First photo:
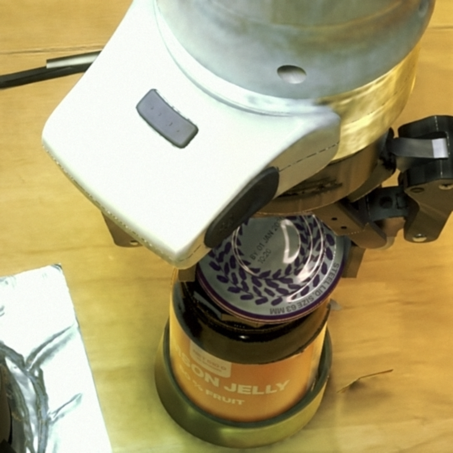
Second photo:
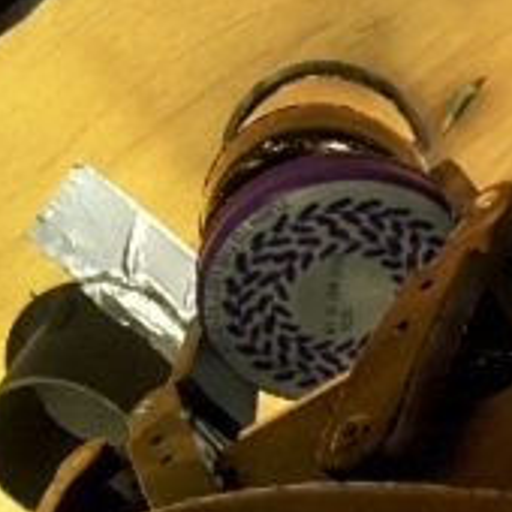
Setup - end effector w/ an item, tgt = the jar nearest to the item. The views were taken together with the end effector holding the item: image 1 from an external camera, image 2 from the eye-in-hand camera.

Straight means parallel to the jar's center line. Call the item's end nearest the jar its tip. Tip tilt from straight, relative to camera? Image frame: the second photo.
13° toward the camera.

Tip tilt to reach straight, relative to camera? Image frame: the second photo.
13° away from the camera.

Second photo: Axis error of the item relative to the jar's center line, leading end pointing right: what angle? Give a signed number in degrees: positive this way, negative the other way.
-10

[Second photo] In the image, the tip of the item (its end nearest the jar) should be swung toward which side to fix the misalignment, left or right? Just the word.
right

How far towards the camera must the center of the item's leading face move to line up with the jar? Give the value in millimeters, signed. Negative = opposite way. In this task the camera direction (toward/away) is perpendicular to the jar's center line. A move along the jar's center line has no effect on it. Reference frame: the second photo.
-2.0

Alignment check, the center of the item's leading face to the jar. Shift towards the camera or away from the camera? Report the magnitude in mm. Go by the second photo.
Away, 2.0 mm
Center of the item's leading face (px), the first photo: (268, 245)
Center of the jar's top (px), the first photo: (253, 257)
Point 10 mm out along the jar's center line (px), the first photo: (254, 246)
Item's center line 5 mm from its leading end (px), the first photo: (269, 243)
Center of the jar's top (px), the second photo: (315, 264)
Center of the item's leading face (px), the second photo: (337, 279)
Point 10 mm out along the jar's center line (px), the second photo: (313, 278)
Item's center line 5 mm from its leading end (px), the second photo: (340, 292)
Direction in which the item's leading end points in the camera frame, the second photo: [-0.15, -0.52, 0.84]
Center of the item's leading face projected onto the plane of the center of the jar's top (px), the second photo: (338, 258)
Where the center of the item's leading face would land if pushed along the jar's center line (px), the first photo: (267, 260)
